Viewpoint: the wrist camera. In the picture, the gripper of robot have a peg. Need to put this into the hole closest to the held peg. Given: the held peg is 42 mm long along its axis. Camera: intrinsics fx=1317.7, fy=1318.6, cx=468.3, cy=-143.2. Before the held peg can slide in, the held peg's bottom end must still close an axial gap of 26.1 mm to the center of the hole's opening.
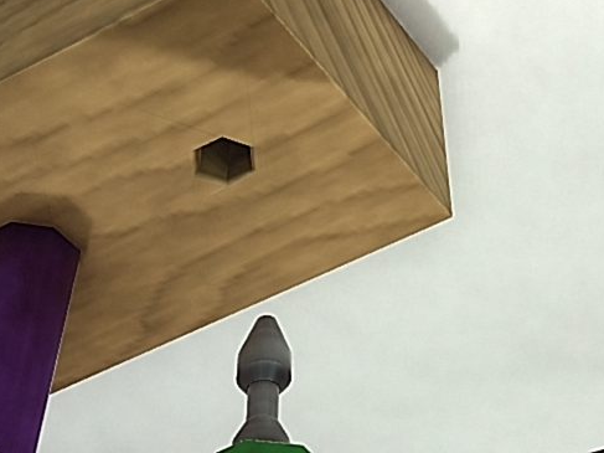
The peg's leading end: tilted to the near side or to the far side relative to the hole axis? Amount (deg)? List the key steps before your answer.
Leading end at (266, 319)
10 mm back along its center line: (262, 418)
If it were straight, that would be at (262, 424)
The difference has a component of 5.8 px to the near side
At about 7.27 px/mm, that's 5.8 / 7.27 = 0.8 mm
Its rear end leans asin(0.8 / 10) = 5° that way, so its leading end points to the far side
Final answer: Far side, 5°
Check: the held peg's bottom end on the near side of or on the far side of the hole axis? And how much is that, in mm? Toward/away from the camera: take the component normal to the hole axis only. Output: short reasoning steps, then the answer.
Leading end at (266, 319), hole at (224, 161)
Gap along the axis ≈ 26.1 mm
Pushed straight in, it lands at (275, 105)
Its miss has a component of 58.3 px to the near side
Scale that way ≈ 6.73 px/mm
Offset = 58.3 / 6.73 = 8.7 mm
Final answer: Near side, 8.7 mm
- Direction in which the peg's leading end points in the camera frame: [-0.10, -0.50, 0.86]
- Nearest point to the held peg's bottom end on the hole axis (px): (206, 379)
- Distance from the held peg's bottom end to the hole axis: 10.0 mm
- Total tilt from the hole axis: 5°
